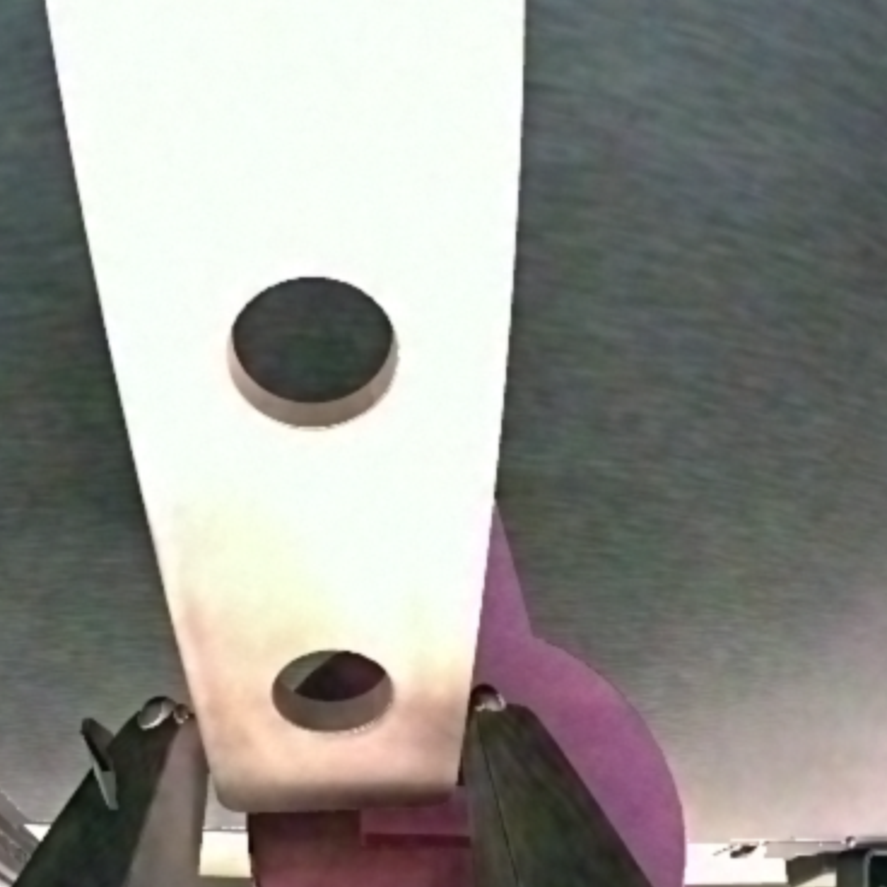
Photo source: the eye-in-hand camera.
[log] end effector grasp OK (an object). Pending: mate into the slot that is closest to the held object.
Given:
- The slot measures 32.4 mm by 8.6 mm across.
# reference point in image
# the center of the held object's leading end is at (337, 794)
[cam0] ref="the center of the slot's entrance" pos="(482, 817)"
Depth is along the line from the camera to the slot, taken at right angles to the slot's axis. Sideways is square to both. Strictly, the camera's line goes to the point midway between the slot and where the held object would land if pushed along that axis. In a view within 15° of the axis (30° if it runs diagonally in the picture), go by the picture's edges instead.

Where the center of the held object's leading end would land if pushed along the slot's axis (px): (335, 801)

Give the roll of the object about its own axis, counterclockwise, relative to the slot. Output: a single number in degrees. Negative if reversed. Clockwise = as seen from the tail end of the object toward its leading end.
2
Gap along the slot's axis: 2.6 mm

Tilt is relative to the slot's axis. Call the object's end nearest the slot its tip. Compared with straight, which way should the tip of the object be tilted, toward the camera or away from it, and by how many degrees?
Away from the camera, 12°

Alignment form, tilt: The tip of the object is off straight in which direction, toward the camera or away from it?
The tip is off straight by 12° toward the camera.

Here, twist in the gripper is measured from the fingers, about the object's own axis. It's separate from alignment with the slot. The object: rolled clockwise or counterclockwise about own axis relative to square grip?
Counterclockwise

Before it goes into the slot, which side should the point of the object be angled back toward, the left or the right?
It should be angled back toward the left.
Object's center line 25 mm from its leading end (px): (329, 650)
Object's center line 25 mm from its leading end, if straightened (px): (356, 705)
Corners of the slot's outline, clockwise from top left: (360, 782), (592, 791), (598, 850), (360, 845)
